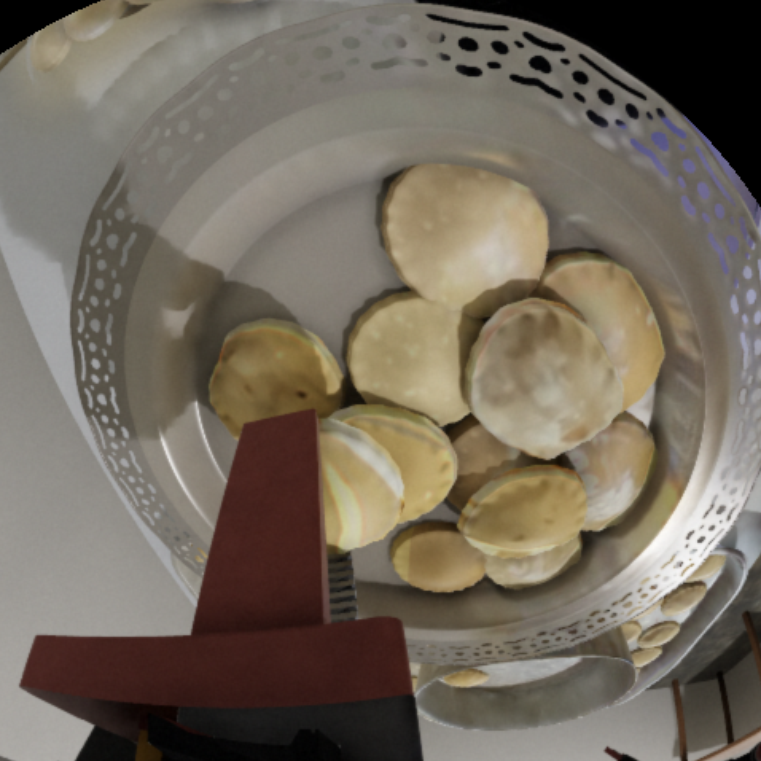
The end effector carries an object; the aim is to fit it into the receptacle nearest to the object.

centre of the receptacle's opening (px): (402,472)
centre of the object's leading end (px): (324,495)
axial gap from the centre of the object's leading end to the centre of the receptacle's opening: 20.3 mm
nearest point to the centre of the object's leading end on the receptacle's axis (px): (396,512)
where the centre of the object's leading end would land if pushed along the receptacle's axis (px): (338,457)
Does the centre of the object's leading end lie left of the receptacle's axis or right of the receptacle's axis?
left
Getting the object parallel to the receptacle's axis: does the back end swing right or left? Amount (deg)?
left, 6°
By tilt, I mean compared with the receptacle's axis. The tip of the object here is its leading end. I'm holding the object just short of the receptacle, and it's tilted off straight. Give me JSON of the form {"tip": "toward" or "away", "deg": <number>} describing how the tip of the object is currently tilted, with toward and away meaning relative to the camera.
{"tip": "toward", "deg": 2}
